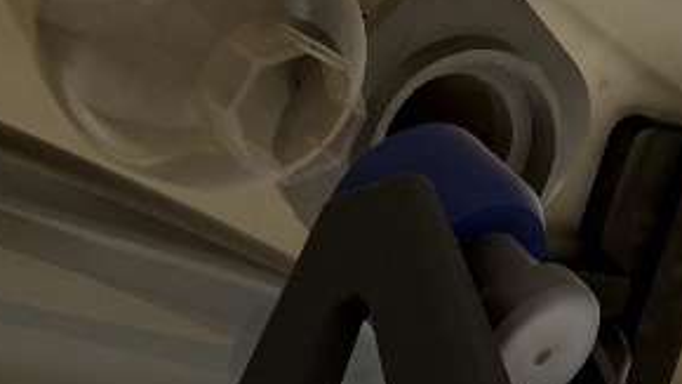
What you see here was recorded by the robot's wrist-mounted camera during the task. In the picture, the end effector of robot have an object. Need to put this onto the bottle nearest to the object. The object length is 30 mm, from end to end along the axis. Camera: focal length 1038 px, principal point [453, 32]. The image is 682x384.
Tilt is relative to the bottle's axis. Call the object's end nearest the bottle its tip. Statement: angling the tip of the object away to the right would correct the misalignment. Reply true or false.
true
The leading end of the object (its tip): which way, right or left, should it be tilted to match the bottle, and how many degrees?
Right, 6.8°
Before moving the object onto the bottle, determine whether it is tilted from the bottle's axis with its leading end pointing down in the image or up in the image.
Up
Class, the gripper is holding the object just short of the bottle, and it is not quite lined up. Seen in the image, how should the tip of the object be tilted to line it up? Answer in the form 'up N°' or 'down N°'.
down 14.4°
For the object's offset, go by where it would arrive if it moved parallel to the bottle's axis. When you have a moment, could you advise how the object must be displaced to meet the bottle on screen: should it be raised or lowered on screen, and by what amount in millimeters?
Raised, 9.4 mm
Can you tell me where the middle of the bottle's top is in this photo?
[299, 115]
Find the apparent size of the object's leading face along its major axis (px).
199 px
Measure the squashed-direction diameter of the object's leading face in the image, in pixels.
130 px
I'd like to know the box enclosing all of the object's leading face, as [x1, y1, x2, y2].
[318, 123, 488, 289]
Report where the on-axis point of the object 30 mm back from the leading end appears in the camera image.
[542, 356]
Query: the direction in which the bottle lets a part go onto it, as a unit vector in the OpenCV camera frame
[-0.45, -0.22, 0.86]
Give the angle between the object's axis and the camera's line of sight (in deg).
48.8°
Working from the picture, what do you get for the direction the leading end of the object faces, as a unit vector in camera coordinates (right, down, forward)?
[-0.54, -0.44, 0.72]
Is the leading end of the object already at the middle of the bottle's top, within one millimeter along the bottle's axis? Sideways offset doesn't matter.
No
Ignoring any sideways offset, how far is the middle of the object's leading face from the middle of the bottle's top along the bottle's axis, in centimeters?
1.74 cm
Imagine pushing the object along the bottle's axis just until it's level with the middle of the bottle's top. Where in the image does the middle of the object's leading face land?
[358, 166]
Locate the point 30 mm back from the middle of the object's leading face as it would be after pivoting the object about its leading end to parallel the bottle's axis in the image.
[521, 308]
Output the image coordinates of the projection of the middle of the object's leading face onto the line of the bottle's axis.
[343, 153]
